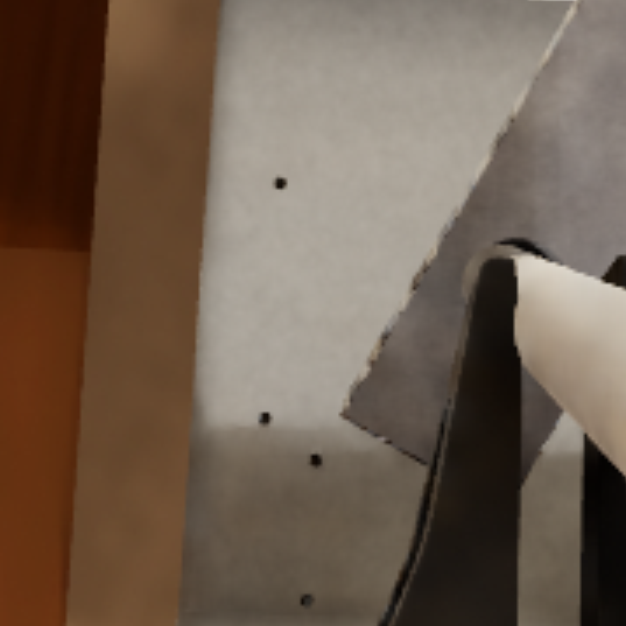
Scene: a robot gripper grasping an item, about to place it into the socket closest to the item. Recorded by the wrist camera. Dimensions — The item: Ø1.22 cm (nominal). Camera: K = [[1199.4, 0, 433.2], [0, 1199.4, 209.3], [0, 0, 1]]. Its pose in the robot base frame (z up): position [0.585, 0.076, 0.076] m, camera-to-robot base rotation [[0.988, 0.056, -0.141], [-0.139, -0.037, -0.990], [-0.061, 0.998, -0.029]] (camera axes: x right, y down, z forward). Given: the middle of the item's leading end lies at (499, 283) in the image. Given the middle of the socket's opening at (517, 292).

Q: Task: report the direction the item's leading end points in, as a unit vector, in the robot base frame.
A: [-0.20, -0.98, -0.04]
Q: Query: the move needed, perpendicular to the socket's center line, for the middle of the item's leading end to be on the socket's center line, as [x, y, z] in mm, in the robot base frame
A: [4.0, -0.7, 1.7]
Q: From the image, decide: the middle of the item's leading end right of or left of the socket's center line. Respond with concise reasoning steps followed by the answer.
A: Leading end at (499, 283), socket at (517, 292)
Gap along the axis ≈ 10.5 mm
Pushed straight in, it lands at (493, 281)
Its miss has a component of 23.8 px left
Scale that way ≈ 6.04 px/mm
Offset = 23.8 / 6.04 = 3.9 mm
=> Left
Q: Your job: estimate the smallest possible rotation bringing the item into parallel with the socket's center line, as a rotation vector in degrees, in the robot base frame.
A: [-2, 0, 1]
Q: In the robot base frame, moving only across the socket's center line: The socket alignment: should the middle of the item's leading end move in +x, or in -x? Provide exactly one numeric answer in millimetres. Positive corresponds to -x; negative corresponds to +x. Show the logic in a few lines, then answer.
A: Move right ≈ 3.9 mm, along [0.98, -0.18, -0.06]
Move down in the image ≈ 1.9 mm, along [0.06, -0.01, 1.00]
x: 3.9 × 0.98 + 1.9 × 0.06 = 3.9 mm
=> -3.9
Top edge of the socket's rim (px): (517, 238)
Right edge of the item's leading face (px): (537, 283)
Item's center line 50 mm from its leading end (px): (548, 316)
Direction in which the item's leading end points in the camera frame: [-0.06, -0.02, 1.00]
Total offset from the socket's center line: 4.4 mm
